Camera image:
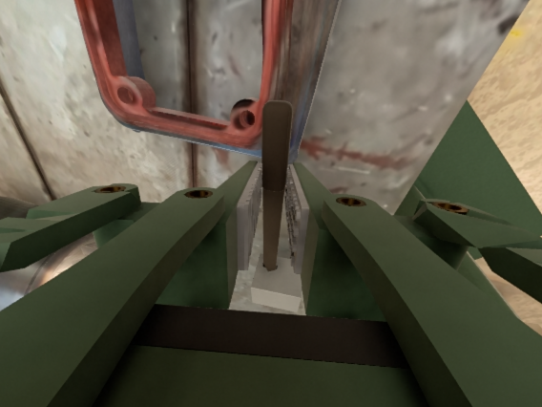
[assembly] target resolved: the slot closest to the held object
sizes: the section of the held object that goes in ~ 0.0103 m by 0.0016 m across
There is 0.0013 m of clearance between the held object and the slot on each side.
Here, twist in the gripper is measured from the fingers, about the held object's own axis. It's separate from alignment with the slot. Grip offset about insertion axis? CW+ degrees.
+9°
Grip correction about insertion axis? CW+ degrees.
-9°
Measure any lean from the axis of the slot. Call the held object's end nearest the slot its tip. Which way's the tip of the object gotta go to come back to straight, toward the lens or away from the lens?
Away
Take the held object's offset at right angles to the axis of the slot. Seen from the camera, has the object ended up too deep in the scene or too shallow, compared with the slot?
Too shallow
